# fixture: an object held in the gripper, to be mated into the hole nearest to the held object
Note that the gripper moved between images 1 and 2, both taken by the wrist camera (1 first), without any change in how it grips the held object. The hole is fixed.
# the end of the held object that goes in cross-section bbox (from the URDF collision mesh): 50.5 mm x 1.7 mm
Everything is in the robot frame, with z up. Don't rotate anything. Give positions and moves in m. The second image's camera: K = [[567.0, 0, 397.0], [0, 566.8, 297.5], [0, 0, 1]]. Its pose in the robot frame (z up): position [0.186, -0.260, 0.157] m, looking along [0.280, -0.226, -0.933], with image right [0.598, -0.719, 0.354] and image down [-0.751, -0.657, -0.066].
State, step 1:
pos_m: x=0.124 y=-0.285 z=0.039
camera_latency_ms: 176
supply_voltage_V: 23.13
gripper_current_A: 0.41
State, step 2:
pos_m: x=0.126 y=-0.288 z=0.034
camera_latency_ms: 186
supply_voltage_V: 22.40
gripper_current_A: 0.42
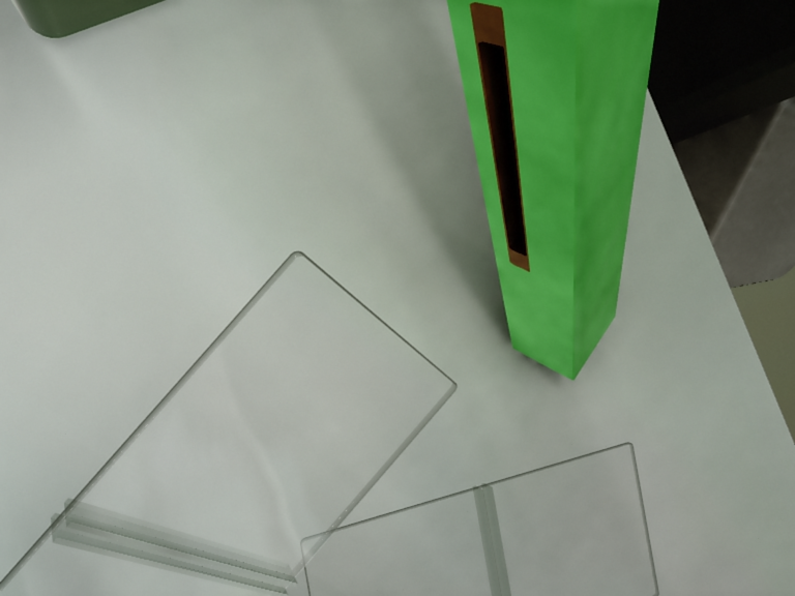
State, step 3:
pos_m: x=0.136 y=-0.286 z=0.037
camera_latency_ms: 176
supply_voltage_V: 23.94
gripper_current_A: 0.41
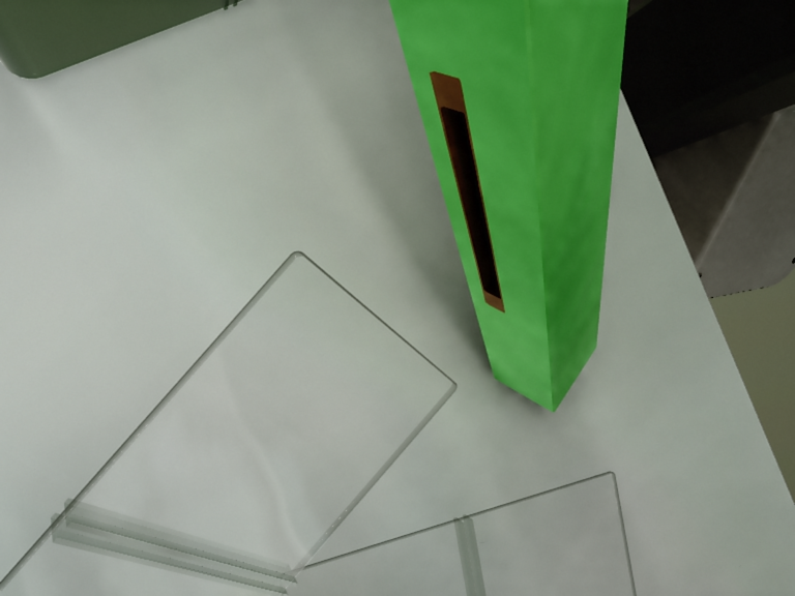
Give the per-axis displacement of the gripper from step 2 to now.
x=0.010 y=0.002 z=0.003
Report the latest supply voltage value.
23.94 V
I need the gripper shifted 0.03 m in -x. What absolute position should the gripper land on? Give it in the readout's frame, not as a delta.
x=0.106 y=-0.286 z=0.037
